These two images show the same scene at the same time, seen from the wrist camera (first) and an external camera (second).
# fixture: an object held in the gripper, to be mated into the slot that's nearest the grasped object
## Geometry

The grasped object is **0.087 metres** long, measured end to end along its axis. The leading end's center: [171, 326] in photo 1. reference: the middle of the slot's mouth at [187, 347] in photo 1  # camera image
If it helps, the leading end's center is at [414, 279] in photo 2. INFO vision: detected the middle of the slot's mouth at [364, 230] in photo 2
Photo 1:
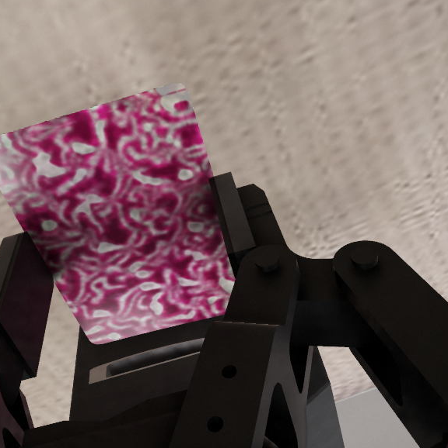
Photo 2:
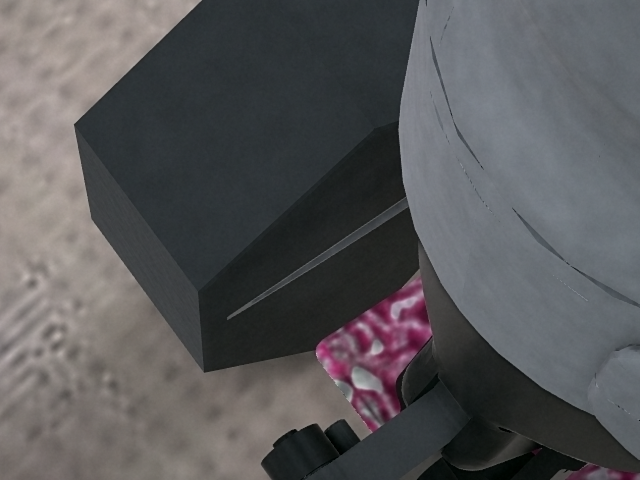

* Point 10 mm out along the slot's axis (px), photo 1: [179, 331]
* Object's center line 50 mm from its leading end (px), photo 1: [124, 219]
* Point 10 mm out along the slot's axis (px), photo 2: [390, 262]
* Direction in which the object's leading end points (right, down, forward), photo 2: [-0.58, -0.76, 0.30]
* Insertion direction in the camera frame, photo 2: [-0.58, -0.75, 0.30]
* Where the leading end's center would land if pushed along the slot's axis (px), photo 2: [368, 221]
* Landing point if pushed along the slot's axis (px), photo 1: [185, 356]
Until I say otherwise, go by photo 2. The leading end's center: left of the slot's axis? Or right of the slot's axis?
Right
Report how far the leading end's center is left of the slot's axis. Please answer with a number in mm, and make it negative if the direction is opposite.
-1.9
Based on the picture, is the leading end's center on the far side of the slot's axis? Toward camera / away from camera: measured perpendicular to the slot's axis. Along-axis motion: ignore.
No
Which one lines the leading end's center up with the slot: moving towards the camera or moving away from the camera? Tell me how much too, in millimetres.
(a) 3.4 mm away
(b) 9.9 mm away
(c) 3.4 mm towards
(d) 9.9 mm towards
a
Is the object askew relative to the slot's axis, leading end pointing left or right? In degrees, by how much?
Right, 1°
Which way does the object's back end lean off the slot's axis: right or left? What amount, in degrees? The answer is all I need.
Left, 1°
